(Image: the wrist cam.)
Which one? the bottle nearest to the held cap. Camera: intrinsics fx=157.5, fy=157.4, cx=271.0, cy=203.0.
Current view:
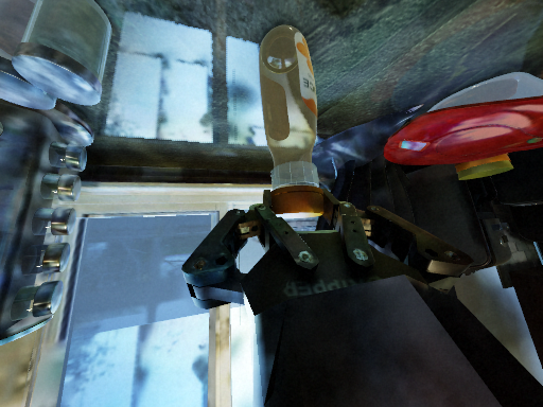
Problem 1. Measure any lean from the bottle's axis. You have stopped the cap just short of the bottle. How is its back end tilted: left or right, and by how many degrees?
Left, 3°

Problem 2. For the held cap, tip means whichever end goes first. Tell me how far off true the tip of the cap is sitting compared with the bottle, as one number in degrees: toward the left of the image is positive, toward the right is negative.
-3°

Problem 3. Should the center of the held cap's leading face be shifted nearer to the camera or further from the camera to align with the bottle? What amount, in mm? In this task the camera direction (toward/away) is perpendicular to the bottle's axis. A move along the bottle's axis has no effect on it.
Can't tell exactly from this view: somewhere between 14.0 mm nearer and 3.0 mm further. A closer look or another angle would help.
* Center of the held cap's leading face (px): [295, 193]
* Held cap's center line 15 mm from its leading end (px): [295, 207]
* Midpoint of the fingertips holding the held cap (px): [293, 195]
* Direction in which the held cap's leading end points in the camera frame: [-0.02, -0.98, 0.20]
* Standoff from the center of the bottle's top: 3.6 mm
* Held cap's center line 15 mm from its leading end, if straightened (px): [296, 207]
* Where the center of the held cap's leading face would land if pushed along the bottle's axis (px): [294, 189]
